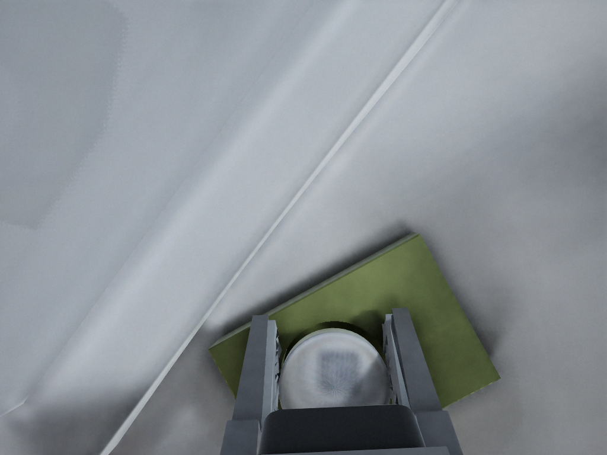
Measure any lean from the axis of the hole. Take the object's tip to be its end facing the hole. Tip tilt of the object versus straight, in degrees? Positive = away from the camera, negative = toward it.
+7°
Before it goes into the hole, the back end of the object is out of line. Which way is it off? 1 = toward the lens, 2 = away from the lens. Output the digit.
1
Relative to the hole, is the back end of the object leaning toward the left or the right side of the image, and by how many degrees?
Toward the right side, 2 degrees
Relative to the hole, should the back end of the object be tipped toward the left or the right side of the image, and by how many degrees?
Toward the left side, 2 degrees
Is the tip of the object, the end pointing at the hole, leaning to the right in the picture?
No
